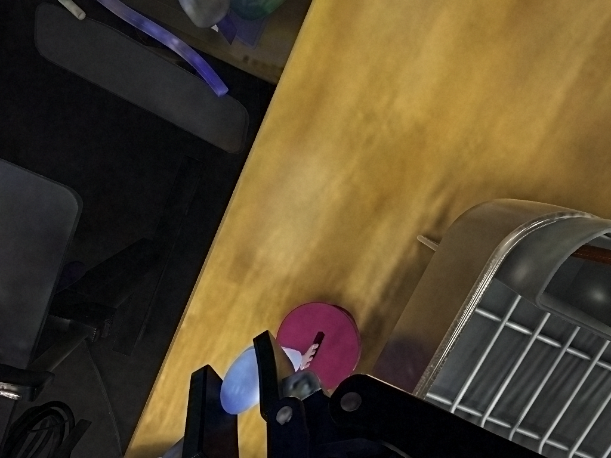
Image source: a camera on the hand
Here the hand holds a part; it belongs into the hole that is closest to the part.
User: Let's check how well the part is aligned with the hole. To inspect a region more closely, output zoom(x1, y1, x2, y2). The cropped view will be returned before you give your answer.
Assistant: zoom(270, 310, 370, 410)
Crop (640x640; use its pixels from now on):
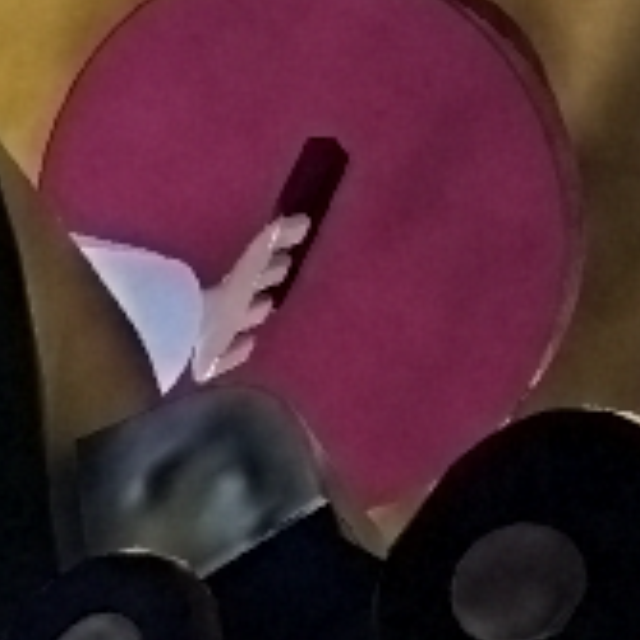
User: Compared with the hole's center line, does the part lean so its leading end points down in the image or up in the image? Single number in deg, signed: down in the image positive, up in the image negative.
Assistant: -1
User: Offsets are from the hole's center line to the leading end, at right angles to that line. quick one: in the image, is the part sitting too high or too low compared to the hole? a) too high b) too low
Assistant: b
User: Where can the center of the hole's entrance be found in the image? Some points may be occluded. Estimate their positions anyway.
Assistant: (293, 223)
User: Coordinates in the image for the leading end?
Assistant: (273, 287)
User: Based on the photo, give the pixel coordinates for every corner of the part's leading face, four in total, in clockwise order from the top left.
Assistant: (300, 212), (312, 219), (246, 362), (233, 355)
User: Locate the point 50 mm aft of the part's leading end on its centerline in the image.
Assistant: (167, 326)
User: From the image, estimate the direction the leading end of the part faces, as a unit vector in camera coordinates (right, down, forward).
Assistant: [0.22, 0.27, 0.94]
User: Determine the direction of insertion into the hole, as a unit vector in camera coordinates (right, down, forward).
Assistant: [0.21, 0.29, 0.93]
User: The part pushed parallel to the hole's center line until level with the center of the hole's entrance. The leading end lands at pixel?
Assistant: (315, 274)
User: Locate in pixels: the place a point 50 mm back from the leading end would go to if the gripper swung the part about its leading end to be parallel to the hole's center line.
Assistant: (170, 316)
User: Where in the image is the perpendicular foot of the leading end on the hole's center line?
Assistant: (249, 229)
